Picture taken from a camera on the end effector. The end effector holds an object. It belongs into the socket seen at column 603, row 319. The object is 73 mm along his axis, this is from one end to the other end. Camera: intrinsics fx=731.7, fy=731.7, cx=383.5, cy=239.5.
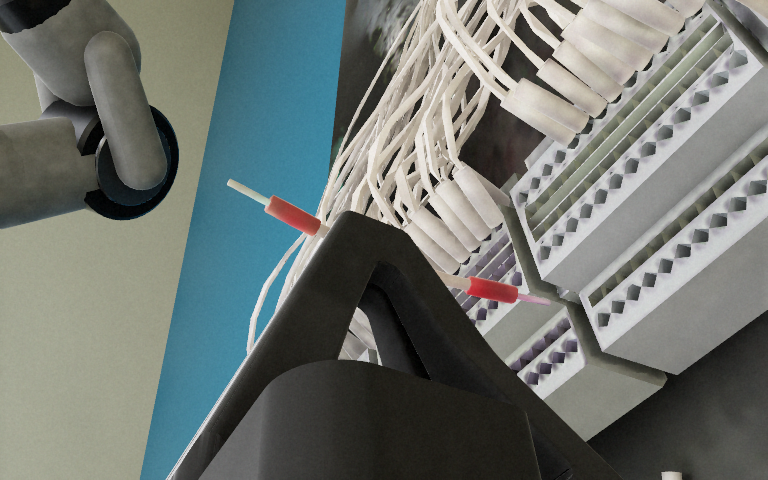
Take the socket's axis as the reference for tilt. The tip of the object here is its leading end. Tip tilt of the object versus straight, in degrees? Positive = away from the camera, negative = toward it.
-5.2°

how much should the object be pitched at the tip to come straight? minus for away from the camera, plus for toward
-5.2°

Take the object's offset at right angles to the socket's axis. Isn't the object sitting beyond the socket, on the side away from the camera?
No

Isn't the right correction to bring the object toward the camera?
No
